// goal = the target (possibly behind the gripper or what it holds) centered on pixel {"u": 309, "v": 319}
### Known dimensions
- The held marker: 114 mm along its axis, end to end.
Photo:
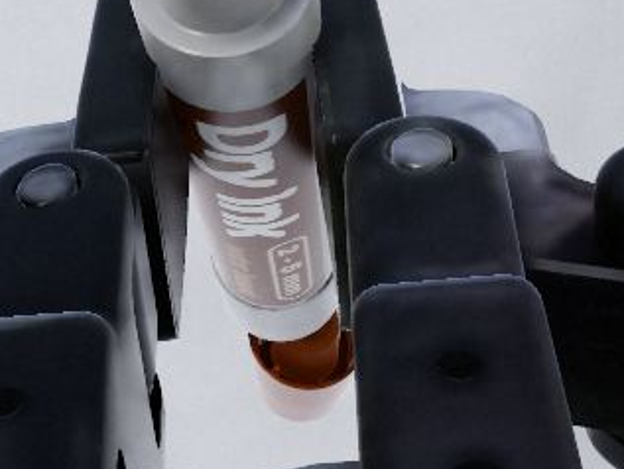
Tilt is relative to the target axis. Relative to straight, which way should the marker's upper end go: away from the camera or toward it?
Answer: Its upper end should go away from the camera.
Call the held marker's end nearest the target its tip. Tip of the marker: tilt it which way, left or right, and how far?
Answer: 4.7° to the left
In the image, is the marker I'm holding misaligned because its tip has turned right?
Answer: Yes
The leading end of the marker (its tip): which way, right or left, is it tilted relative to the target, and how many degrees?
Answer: Right, 4.7°
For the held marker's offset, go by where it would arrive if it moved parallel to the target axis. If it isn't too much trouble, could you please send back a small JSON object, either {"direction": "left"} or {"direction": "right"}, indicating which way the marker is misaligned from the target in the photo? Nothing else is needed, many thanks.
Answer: {"direction": "left"}
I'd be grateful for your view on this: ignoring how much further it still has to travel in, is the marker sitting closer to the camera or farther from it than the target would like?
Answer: farther
